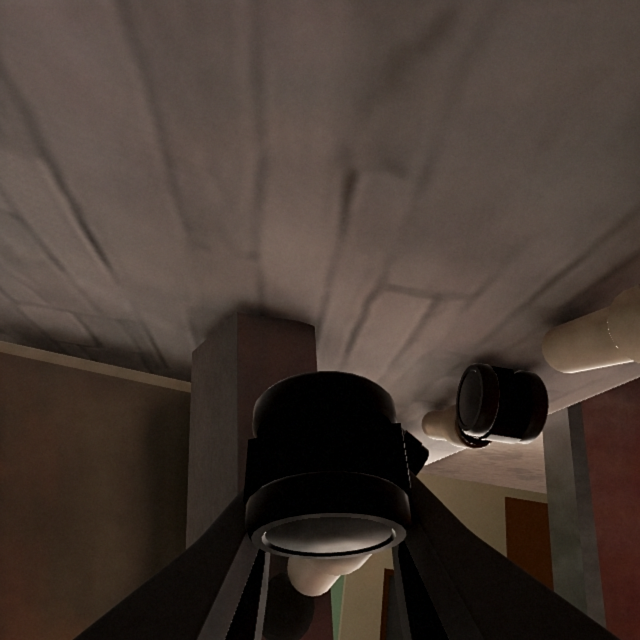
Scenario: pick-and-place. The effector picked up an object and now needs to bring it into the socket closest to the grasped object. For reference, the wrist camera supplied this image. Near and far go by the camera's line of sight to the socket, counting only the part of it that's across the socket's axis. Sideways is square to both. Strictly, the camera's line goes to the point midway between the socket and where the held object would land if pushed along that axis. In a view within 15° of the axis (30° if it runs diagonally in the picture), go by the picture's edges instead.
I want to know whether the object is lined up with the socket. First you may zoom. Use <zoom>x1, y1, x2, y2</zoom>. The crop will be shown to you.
<zoom>190, 280, 550, 640</zoom>
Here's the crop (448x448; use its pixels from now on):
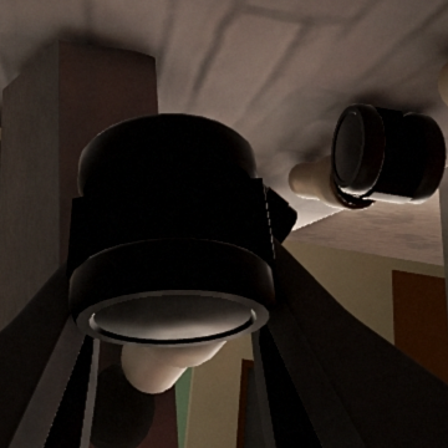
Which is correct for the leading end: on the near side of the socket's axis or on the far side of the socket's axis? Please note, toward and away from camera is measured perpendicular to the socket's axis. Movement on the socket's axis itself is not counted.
Far side
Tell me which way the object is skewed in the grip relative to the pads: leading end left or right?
Left
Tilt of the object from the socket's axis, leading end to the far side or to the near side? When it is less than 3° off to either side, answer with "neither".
Far side
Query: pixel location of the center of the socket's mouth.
(120, 408)
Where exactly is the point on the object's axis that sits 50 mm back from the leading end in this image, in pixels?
(192, 293)
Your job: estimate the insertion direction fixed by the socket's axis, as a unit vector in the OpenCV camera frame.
[-0.51, 0.32, 0.80]
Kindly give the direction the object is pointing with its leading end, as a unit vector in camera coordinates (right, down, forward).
[-0.17, 0.64, 0.75]
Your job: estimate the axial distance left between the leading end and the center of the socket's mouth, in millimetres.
4.0 mm
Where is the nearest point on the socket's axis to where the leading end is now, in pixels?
(127, 410)
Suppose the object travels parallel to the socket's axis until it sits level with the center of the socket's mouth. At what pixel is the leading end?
(143, 357)
